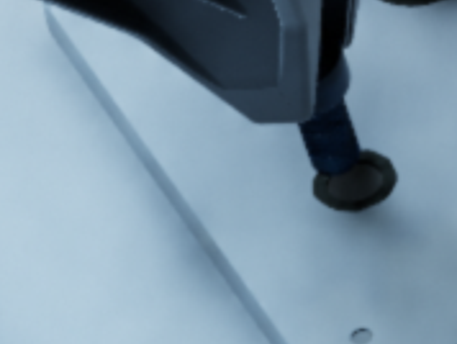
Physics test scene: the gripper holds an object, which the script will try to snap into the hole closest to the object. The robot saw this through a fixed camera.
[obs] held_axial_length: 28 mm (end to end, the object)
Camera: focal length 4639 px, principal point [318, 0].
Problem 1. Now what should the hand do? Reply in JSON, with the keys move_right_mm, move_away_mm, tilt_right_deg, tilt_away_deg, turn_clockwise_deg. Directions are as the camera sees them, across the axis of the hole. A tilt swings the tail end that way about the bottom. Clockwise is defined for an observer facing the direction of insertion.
{"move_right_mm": 2.0, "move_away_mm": 0.0, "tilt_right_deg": 3, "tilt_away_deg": 8, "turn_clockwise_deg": 0}
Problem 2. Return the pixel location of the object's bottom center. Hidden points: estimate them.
[336, 156]
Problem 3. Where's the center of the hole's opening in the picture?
[354, 180]
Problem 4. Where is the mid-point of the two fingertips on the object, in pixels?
[308, 79]
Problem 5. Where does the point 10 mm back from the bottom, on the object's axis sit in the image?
[323, 120]
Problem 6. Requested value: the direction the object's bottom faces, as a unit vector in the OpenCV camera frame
[0.19, 0.59, 0.79]
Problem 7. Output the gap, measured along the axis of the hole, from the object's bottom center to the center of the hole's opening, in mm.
6.2
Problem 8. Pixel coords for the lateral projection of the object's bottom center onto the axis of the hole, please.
[348, 153]
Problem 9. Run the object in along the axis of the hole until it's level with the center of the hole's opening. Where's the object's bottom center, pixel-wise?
[342, 183]
